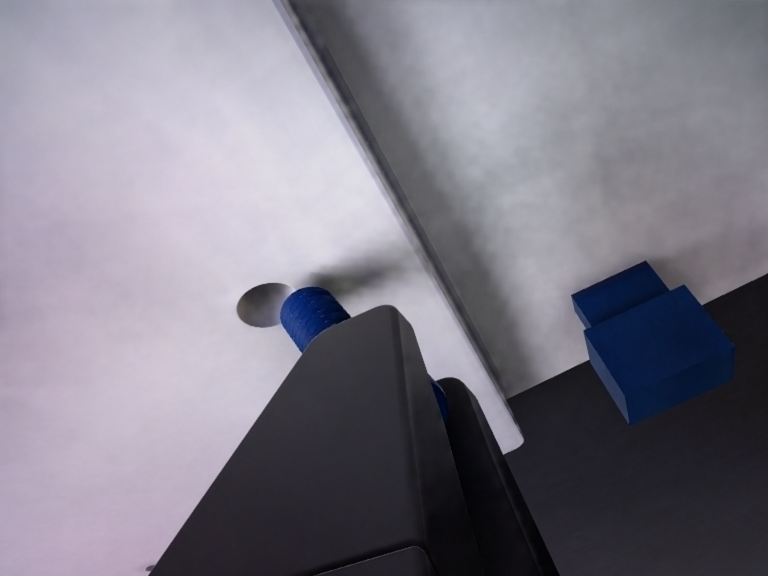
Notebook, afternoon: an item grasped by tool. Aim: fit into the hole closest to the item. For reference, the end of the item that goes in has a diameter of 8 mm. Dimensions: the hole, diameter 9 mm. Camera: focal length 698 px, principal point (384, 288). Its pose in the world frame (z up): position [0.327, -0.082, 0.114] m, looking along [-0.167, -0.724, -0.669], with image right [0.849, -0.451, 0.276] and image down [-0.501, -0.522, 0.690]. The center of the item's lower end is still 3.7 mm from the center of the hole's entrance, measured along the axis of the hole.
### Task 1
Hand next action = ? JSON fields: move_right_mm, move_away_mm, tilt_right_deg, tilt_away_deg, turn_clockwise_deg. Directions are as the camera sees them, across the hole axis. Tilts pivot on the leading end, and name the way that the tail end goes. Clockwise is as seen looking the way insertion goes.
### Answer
{"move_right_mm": -5.1, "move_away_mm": 1.2, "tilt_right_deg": -12, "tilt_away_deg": 15, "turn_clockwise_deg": 0}

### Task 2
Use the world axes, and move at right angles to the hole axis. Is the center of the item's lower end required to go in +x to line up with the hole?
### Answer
no

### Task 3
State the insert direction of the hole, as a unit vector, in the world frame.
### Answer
[0.00, 0.00, -1.00]

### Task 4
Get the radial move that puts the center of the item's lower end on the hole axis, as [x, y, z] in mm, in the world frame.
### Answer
[-5.1, 0.9, 0.0]

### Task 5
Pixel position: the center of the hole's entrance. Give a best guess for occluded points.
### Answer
(269, 306)

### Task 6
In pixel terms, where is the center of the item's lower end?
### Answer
(306, 310)

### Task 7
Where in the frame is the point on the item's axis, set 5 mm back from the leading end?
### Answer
(320, 326)

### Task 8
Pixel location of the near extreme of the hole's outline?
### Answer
(262, 285)

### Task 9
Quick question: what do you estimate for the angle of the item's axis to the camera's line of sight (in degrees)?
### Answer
35°

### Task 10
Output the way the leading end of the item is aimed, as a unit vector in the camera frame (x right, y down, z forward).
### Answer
[-0.45, -0.43, 0.79]

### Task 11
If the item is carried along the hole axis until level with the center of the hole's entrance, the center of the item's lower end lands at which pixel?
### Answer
(301, 292)

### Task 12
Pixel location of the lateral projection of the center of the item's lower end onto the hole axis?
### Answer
(273, 324)
